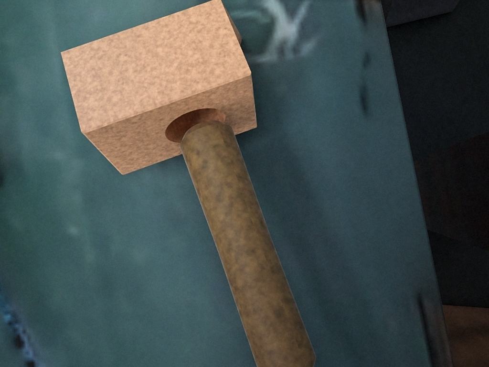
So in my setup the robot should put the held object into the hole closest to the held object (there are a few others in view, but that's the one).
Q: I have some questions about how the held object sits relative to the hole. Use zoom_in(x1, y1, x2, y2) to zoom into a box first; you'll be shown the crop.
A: zoom_in(70, 60, 330, 320)
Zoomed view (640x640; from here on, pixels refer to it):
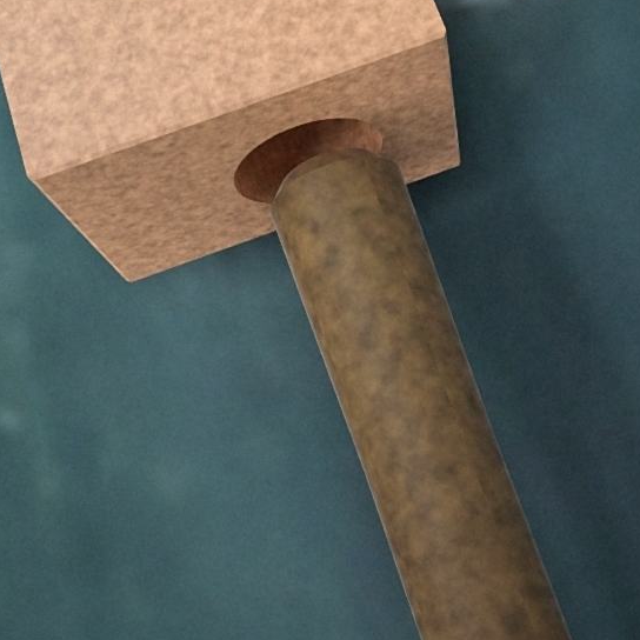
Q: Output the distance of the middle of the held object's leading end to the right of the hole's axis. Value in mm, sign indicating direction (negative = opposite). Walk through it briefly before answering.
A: Leading end at [329, 175], hole at [309, 162]
Gap along the axis ≈ 3.0 mm
Pushed straight in, it lands at [322, 156]
Its miss has a component of 14.9 px to the right
Scale that way ≈ 7.12 px/mm
Offset = 14.9 / 7.12 = 2.1 mm
So: +2.1
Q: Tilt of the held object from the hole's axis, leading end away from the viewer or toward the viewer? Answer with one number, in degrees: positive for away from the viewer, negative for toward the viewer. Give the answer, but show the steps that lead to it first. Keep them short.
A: Leading end at [329, 175]
50 mm back along its center line: [453, 513]
If it were straight, that would be at [451, 512]
The difference has a component of 1.2 px away from the viewer
At about 1.25 px/mm, that's 1.2 / 1.25 = 1.0 mm
Its rear end leans asin(1.0 / 50) = 1° that way, so its leading end points toward the viewer
So: -1
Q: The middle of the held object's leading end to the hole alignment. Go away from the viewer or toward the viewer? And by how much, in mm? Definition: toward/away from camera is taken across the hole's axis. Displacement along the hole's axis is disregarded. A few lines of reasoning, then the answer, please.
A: Leading end at [329, 175], hole at [309, 162]
Gap along the axis ≈ 3.0 mm
Pushed straight in, it lands at [322, 156]
Its miss has a component of 1.1 px toward the viewer
Scale that way ≈ 3.34 px/mm
Offset = 1.1 / 3.34 = 0.3 mm
So: Away, 0.3 mm
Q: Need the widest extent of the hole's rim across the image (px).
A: 155 px
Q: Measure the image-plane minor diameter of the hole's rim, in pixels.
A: 73 px
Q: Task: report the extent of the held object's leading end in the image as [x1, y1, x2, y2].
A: [272, 142, 384, 205]
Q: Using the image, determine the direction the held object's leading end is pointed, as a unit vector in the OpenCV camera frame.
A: [-0.34, -0.89, 0.31]
